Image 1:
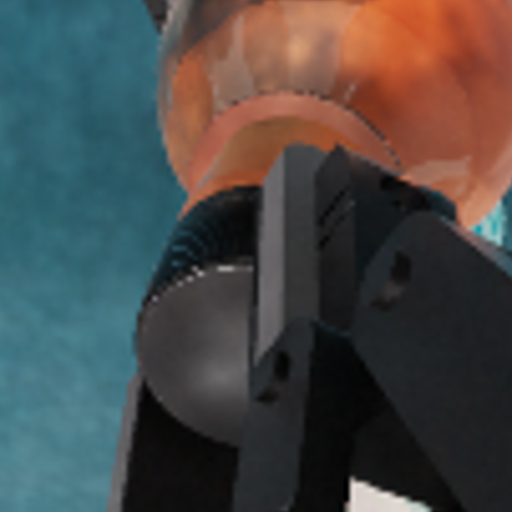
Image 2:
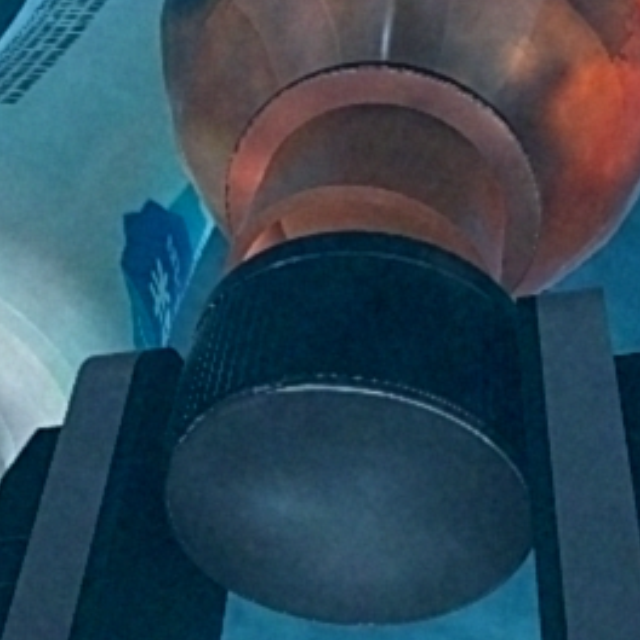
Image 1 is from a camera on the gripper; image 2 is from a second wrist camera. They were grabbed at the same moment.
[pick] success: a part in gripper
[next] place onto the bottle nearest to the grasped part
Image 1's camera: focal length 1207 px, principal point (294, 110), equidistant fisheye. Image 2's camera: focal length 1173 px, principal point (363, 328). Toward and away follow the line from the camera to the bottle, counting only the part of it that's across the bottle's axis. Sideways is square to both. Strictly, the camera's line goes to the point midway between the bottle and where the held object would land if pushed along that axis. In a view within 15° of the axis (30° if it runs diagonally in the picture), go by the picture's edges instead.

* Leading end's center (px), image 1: (274, 281)
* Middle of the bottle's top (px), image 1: (266, 253)
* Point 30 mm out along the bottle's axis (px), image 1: (199, 390)
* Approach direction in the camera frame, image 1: [0.23, -0.42, 0.88]
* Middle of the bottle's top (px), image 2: (357, 307)
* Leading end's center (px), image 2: (363, 367)
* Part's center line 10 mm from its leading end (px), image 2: (354, 451)
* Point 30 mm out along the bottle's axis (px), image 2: (294, 550)
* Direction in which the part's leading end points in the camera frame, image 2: [0.07, -0.66, 0.75]
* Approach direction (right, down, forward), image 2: [0.14, -0.58, 0.80]
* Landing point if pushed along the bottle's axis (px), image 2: (372, 328)
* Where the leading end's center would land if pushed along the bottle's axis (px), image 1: (284, 258)

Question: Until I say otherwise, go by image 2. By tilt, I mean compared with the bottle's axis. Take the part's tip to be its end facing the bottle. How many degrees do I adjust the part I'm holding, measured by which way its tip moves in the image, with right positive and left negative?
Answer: 4.9°

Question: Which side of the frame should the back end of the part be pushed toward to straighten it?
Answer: Left

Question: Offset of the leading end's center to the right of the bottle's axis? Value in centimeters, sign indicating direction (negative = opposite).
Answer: 0.18

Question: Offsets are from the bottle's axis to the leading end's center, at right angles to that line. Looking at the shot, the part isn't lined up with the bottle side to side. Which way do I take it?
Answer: Left

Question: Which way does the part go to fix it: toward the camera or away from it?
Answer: Toward the camera, 1.9 mm.

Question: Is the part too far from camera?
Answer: Yes

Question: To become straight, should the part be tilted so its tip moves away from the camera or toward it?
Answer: It should be tilted so its tip moves away from the camera.

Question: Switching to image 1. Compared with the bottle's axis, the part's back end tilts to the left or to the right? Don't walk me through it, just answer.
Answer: Right

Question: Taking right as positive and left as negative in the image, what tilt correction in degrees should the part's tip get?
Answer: 6.7°
